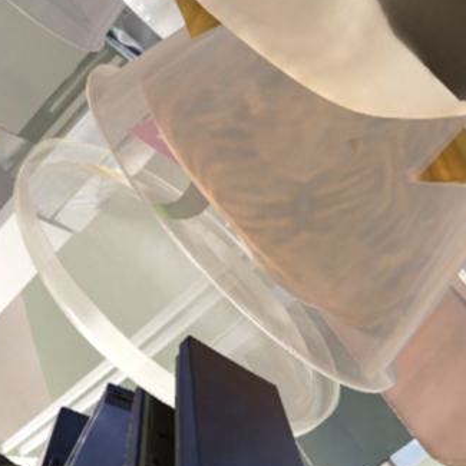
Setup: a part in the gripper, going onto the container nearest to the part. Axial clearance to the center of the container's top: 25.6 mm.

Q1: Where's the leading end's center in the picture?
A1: (197, 265)

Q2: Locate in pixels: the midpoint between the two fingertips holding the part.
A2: (207, 392)

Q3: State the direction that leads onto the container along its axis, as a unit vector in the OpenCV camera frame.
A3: [0.71, -0.70, -0.10]

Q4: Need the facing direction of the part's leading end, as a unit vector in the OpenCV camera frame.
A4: [0.65, -0.76, -0.09]

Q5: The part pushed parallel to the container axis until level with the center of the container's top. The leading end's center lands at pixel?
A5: (252, 213)

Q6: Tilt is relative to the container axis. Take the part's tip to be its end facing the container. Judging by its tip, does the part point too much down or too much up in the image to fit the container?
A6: up

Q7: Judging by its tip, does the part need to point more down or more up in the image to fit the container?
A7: down

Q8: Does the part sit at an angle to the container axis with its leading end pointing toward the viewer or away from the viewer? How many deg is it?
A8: 0 deg

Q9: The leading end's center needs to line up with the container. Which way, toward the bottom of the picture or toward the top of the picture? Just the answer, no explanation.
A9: down

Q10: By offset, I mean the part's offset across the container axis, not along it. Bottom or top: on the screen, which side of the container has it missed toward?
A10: top

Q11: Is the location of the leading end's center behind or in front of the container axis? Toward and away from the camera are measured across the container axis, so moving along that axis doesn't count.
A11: behind

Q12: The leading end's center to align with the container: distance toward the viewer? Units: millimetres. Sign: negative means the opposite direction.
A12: 11.0

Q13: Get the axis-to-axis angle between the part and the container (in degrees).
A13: 5
